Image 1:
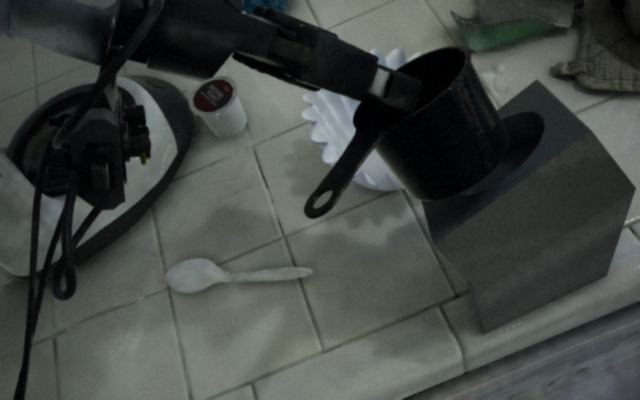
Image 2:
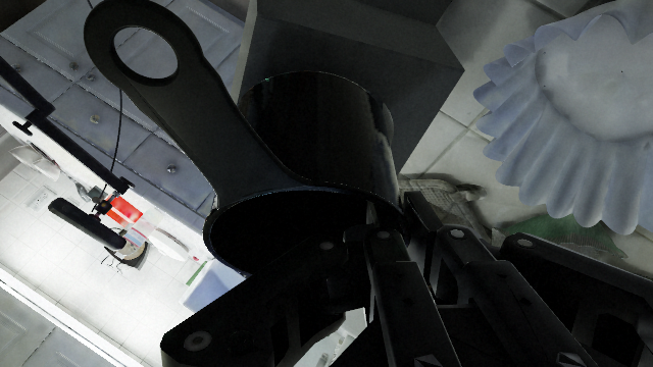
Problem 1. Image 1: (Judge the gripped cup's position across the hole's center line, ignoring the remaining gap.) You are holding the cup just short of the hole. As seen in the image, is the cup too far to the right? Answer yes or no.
No
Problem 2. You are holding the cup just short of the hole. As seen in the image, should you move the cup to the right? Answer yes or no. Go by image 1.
Yes
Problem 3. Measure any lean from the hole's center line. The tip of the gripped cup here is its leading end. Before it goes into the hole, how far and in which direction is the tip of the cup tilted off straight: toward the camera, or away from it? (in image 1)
5° away from the camera
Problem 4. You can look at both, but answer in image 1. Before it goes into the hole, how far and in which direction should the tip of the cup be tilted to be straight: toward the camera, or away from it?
5° toward the camera
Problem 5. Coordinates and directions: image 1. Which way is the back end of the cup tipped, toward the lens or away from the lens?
Toward the lens
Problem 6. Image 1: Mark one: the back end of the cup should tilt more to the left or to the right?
left
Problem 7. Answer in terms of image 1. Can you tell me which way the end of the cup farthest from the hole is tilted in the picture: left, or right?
Right
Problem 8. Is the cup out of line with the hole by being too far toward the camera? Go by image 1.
Yes
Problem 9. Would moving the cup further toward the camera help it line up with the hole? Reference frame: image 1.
No
